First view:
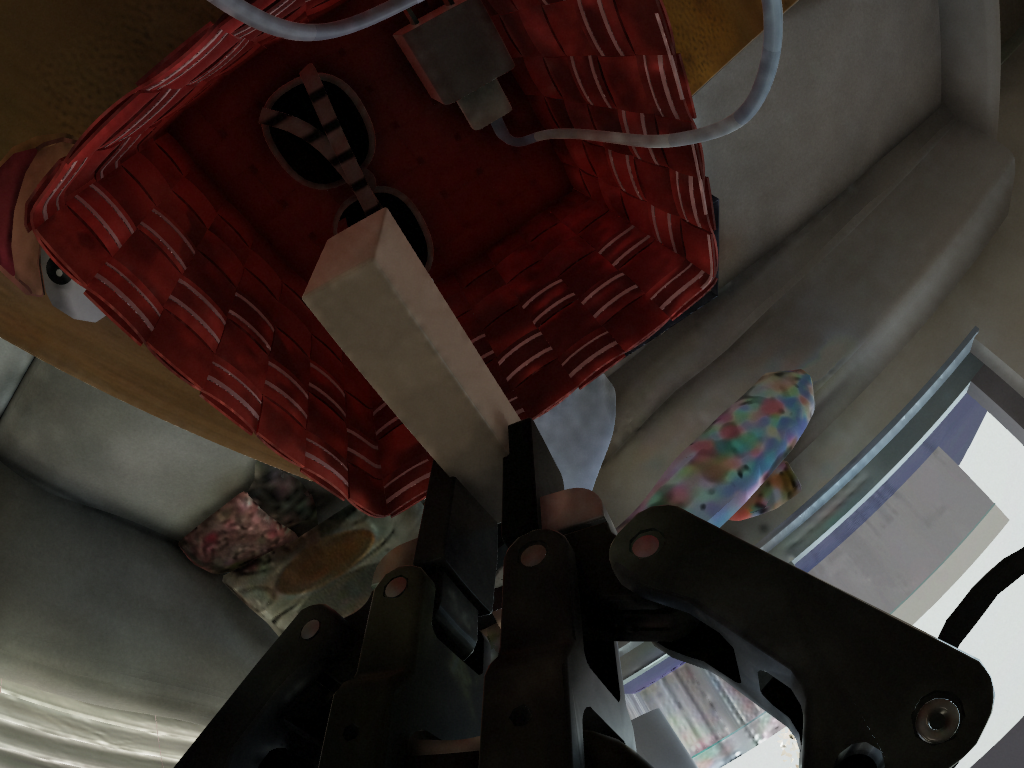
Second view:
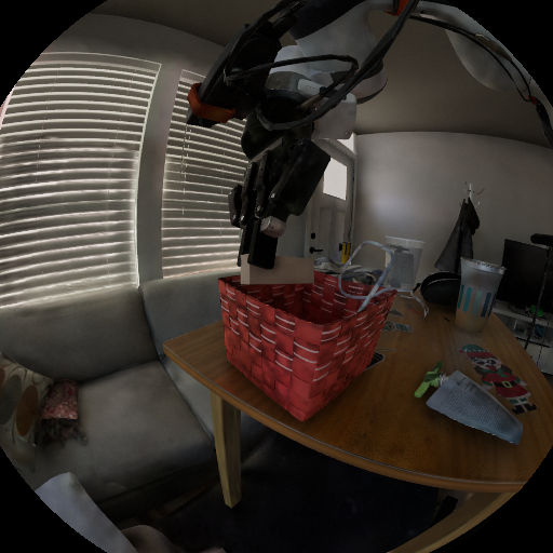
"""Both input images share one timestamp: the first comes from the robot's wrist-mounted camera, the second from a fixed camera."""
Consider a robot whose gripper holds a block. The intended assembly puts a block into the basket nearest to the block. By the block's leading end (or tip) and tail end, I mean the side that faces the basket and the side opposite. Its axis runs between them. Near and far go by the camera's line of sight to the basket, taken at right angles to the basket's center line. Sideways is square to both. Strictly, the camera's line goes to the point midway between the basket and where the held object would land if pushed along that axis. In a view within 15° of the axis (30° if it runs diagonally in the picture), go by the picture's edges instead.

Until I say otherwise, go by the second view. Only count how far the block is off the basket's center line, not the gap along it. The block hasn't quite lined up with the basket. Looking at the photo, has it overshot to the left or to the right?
It has overshot to the left.
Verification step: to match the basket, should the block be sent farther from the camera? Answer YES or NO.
YES
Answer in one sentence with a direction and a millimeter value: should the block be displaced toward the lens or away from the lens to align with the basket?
It should be displaced 5 mm away from the lens.
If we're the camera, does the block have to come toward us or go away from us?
away from us
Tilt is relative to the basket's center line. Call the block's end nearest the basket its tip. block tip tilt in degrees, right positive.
5
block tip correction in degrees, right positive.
-5
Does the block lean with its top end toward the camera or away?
away
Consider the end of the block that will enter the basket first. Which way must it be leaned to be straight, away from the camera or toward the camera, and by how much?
Away from the camera, 14°
